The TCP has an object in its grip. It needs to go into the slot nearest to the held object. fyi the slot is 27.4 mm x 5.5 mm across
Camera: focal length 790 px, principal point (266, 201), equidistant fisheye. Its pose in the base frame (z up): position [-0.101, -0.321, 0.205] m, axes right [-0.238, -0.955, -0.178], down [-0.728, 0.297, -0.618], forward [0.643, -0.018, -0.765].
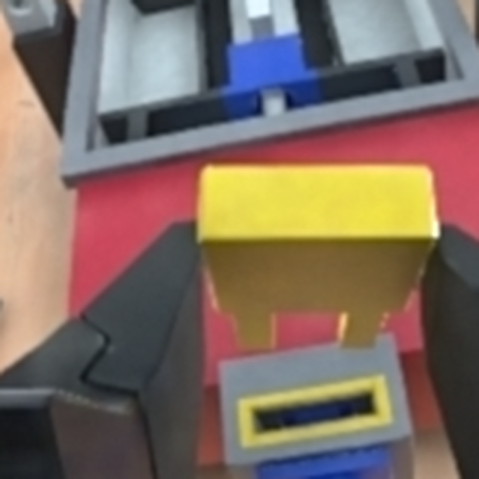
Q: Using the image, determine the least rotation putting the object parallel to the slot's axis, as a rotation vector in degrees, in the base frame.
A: [-6, 13, 0]

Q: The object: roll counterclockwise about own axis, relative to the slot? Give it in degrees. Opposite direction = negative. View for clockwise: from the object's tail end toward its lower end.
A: -7

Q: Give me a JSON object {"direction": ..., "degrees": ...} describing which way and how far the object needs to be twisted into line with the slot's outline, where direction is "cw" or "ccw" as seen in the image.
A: {"direction": "ccw", "degrees": 7}

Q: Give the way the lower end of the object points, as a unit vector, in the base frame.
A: [0.22, 0.10, -0.97]

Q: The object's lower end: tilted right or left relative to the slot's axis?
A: left

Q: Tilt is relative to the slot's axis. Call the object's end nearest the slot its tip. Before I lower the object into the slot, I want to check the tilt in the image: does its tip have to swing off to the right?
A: Yes

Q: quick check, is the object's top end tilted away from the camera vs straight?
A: no

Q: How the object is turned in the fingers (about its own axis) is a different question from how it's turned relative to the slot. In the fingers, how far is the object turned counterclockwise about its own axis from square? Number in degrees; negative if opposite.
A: -2

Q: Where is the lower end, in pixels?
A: (306, 345)

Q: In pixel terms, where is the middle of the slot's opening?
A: (313, 411)

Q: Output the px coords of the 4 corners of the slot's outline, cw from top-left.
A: (250, 408), (373, 387), (378, 414), (253, 434)

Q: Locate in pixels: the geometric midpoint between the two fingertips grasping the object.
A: (311, 256)

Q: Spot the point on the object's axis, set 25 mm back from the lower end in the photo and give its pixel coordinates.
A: (309, 301)

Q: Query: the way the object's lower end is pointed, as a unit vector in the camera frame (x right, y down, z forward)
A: [0.02, 0.47, 0.88]

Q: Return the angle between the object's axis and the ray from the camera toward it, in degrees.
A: 17

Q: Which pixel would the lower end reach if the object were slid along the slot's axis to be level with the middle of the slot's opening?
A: (323, 403)
